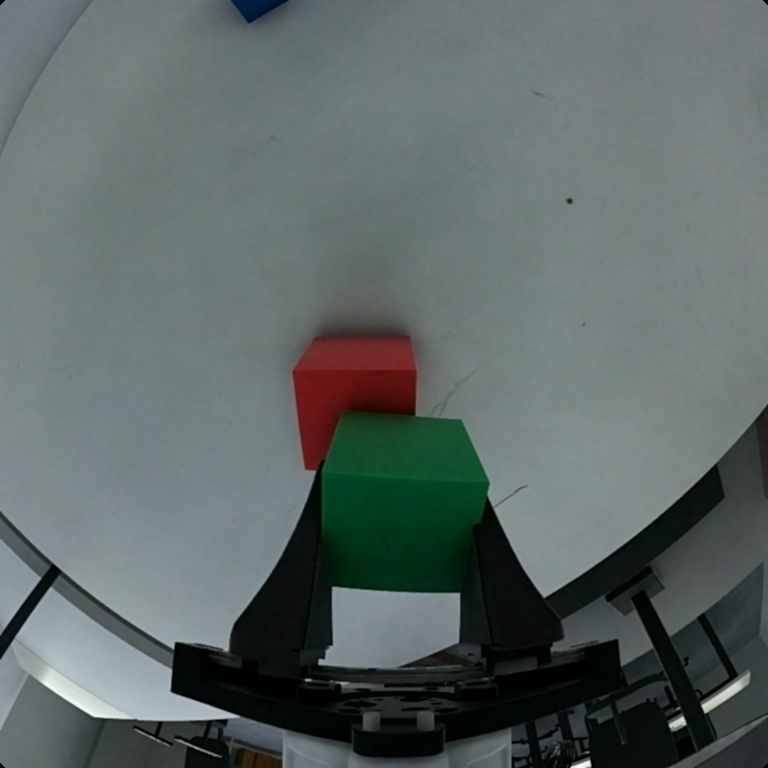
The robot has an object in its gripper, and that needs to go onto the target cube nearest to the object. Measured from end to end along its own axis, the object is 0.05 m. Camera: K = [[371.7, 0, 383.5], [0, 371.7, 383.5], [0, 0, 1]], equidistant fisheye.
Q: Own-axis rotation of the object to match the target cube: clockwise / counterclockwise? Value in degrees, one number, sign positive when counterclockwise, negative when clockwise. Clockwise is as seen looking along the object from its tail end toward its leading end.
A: +5
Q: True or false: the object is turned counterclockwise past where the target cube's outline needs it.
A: False
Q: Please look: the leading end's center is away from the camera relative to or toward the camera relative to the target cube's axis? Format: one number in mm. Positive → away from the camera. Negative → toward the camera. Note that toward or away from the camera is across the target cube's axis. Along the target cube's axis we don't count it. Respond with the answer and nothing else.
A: +17.8
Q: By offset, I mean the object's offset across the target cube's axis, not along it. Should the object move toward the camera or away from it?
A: toward
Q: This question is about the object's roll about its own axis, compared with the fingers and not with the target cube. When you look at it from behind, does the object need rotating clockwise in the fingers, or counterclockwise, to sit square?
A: counterclockwise
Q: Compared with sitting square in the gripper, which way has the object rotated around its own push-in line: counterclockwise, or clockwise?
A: It has rotated clockwise, by 5 degrees.
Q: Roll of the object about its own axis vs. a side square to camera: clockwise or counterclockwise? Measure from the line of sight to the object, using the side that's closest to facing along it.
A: Clockwise
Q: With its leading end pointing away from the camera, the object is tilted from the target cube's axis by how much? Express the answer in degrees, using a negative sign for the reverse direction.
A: +6
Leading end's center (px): (397, 467)
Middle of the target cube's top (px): (355, 424)
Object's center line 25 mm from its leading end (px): (398, 499)
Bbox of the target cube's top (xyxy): [291, 369, 417, 472]
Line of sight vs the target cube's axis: 30°
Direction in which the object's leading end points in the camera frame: [0.02, -0.29, 0.96]
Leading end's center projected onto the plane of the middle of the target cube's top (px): (397, 461)
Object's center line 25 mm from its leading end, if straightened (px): (398, 504)
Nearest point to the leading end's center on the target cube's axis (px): (355, 429)
